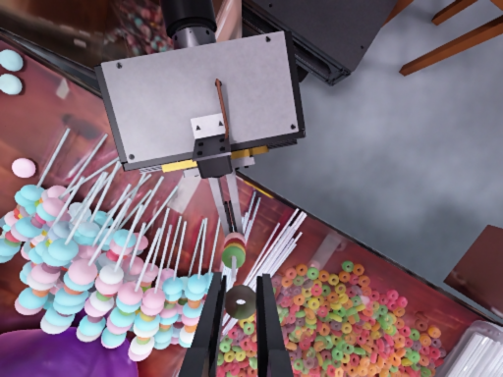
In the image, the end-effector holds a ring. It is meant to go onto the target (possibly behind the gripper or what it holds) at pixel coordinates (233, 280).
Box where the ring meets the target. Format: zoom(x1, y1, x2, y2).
zoom(200, 230, 300, 330)
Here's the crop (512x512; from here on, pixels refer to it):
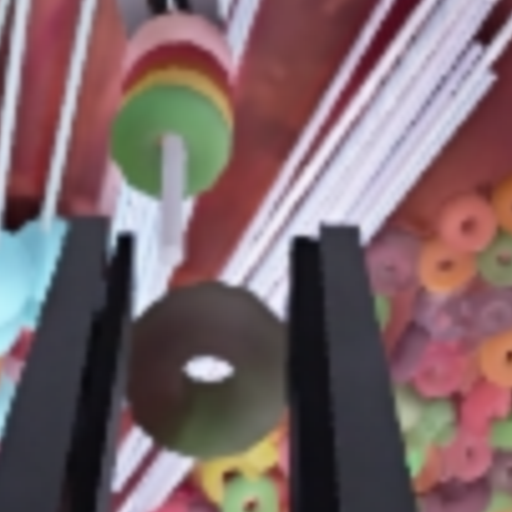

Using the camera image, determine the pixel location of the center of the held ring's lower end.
(209, 346)

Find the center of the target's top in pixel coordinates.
(171, 257)

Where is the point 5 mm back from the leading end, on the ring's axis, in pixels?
(208, 376)

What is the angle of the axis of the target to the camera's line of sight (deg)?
30

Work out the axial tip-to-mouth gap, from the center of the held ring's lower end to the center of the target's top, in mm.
23

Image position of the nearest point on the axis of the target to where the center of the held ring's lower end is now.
(170, 370)

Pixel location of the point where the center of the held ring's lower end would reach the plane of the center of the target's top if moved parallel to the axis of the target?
(205, 236)

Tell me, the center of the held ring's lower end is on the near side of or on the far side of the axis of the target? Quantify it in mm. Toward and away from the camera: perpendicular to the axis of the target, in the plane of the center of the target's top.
3 mm to the near side

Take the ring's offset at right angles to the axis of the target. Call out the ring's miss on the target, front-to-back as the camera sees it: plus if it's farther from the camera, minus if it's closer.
-3 mm

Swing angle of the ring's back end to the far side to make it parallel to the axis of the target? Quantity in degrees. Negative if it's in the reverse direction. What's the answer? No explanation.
-1
